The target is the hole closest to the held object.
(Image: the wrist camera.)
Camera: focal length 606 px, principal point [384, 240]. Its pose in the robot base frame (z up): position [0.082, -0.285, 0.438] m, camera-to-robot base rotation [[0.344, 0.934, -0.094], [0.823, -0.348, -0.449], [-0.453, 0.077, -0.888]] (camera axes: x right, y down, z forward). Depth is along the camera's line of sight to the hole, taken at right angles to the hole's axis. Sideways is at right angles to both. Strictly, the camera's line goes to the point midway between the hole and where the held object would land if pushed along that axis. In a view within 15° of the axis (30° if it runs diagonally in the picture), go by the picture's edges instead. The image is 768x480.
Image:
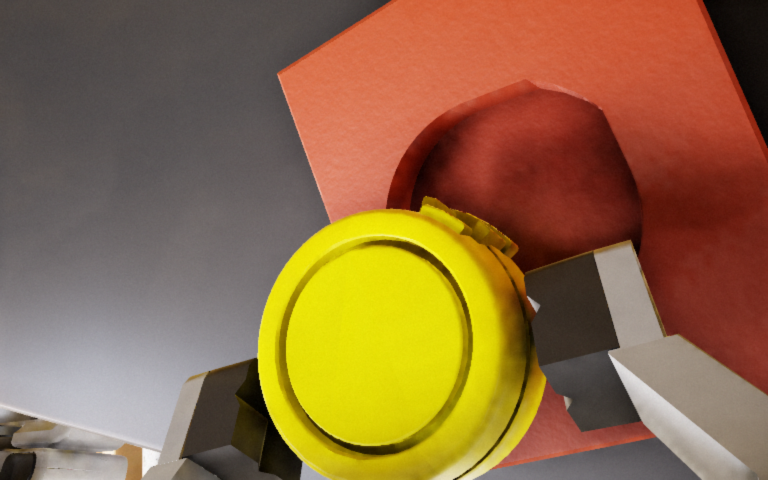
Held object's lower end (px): [420, 344]
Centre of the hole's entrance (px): [504, 218]
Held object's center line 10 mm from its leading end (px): [395, 339]
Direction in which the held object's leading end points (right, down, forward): [0.44, 0.22, 0.87]
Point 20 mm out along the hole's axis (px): [465, 225]
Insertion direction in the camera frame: [0.45, -0.08, 0.89]
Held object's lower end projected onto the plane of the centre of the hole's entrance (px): [441, 331]
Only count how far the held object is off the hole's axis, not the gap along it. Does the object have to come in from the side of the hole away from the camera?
Yes
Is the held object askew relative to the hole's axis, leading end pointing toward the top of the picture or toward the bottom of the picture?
Down
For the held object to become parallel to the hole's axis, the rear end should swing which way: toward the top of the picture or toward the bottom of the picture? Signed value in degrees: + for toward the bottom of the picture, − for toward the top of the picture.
15.9
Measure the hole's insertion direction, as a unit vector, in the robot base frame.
[0.00, 0.00, -1.00]
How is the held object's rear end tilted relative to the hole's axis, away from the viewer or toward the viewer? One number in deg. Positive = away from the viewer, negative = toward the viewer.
-7.1
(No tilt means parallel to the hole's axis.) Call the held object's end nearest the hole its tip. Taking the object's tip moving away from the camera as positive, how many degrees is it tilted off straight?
7.1°
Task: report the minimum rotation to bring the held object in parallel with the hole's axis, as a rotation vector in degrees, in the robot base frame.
[6, 16, 0]
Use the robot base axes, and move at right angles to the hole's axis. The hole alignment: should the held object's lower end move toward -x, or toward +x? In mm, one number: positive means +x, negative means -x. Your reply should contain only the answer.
-15.0
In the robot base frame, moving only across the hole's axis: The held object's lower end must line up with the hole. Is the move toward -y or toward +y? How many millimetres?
18.5 mm +y
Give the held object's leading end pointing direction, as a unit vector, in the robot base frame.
[0.28, -0.11, -0.95]
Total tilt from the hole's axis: 17.3°
